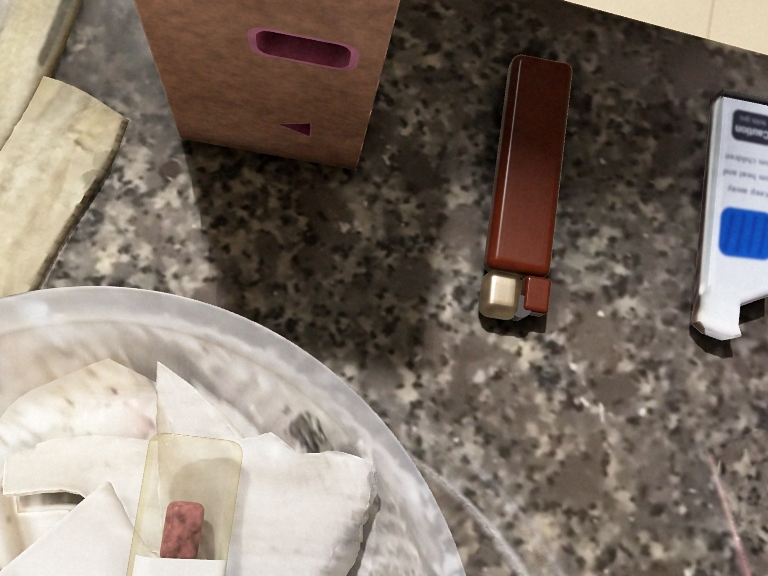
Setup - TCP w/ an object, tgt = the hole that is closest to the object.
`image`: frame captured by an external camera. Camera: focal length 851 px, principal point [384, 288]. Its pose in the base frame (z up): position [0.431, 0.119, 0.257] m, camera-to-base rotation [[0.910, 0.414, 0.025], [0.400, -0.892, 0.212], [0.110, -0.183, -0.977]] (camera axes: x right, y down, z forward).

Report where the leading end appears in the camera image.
[198, 436]

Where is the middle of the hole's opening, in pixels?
[303, 49]

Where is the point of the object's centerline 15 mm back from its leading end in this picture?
[187, 506]

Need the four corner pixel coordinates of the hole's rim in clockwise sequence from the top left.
[255, 28], [352, 47], [348, 69], [256, 52]

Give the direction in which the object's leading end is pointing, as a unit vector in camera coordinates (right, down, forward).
[0.12, -0.98, 0.18]

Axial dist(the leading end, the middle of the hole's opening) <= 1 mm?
no

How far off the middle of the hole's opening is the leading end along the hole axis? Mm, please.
88.6 mm

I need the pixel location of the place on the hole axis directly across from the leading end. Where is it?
[232, 441]

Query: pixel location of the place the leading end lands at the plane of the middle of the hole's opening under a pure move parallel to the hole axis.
[268, 67]

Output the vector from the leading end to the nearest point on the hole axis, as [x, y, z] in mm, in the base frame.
[8.0, 2.2, 12.7]

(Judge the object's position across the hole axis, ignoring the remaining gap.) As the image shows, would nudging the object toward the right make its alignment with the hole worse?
No

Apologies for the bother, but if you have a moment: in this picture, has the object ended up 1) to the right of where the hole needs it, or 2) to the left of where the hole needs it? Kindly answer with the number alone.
2

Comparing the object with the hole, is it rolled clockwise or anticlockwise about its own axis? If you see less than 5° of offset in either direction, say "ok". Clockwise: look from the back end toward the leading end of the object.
clockwise

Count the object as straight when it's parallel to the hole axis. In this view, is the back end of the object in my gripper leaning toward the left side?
No

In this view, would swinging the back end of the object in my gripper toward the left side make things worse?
No

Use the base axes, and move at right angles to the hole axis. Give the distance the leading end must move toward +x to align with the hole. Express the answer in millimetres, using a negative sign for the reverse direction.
8.0

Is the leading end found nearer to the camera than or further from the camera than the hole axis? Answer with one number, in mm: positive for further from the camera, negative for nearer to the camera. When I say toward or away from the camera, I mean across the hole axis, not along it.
13.3

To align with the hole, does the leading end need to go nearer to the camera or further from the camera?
nearer

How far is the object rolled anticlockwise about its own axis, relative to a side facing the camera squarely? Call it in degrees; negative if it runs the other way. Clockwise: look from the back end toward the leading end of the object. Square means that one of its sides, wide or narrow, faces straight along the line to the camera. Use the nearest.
-20

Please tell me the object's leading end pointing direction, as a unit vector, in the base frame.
[-0.29, 0.96, 0.02]
